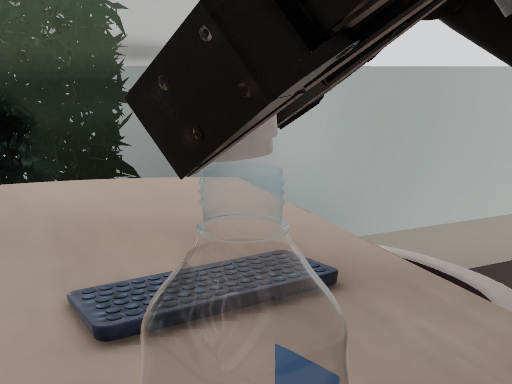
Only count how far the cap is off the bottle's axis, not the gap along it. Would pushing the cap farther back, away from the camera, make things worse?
No
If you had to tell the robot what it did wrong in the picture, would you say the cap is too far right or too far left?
I'd say it's too far left.
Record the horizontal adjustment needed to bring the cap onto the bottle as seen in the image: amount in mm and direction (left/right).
5.6 mm right
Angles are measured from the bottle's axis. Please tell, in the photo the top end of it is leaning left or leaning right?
left
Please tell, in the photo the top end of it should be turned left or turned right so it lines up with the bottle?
right
